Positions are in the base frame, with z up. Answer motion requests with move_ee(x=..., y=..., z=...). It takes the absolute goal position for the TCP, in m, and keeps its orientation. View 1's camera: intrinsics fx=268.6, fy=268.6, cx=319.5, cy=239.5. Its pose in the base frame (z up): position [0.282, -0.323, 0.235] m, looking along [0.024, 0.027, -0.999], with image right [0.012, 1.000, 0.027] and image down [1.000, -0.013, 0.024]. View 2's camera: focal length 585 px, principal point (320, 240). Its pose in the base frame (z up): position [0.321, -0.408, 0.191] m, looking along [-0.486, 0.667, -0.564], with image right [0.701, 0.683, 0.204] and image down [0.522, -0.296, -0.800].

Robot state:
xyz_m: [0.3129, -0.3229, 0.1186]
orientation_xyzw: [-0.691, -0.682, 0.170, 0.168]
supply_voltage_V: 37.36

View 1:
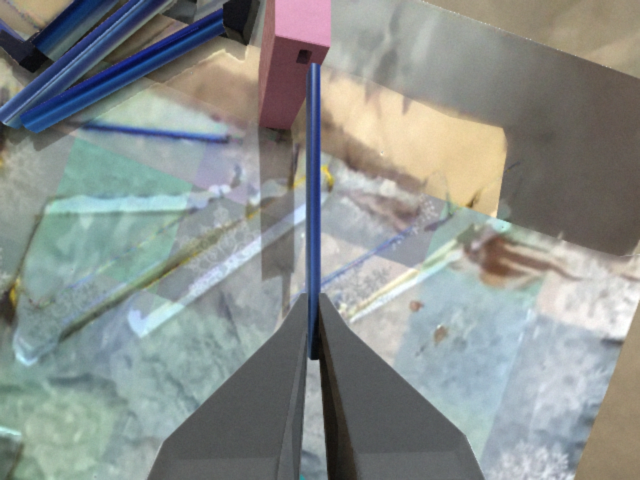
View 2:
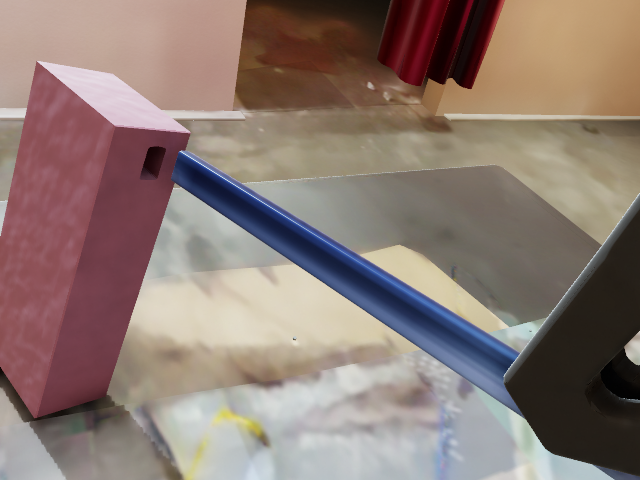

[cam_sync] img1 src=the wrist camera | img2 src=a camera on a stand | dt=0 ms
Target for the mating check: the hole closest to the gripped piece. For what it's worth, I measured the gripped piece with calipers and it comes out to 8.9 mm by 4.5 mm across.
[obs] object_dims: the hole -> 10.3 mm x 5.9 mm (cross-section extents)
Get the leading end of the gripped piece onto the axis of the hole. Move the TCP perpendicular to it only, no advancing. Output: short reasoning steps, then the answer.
Now at [0.3129, -0.3229, 0.1186]
Move by [-0.0001, -0.0043, -0.0018]
x: 0.3129 - 0.0001 = 0.3128
y: -0.3229 - 0.0043 = -0.3272
z: 0.1186 - 0.0018 = 0.1168
=> move_ee(x=0.3128, y=-0.3272, z=0.1168)

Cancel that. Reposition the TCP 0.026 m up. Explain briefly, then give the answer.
Now at [0.3129, -0.3229, 0.1186]
Move by [0.0000, 0.0000, 0.0260]
x: 0.3129 + 0.0000 = 0.3129
y: -0.3229 + 0.0000 = -0.3229
z: 0.1186 + 0.0260 = 0.1446
=> move_ee(x=0.3129, y=-0.3229, z=0.1446)
